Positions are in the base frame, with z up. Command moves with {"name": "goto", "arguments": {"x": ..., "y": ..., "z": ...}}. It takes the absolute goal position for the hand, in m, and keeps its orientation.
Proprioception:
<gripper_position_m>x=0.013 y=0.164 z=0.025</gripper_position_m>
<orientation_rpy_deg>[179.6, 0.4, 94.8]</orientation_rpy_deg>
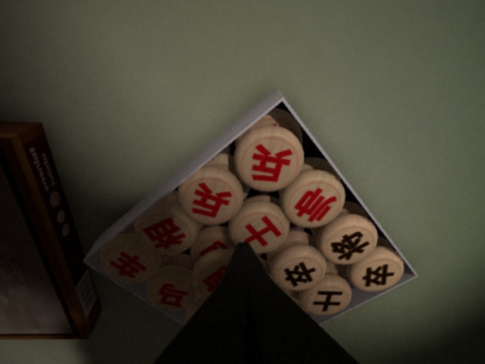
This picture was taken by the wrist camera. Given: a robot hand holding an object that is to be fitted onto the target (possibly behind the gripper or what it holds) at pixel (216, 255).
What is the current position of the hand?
x=0.013 y=0.164 z=0.025
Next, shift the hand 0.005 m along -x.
{"name": "goto", "arguments": {"x": 0.008, "y": 0.164, "z": 0.025}}
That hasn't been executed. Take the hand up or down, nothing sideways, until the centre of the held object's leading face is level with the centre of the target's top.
{"name": "goto", "arguments": {"x": 0.013, "y": 0.164, "z": 0.016}}
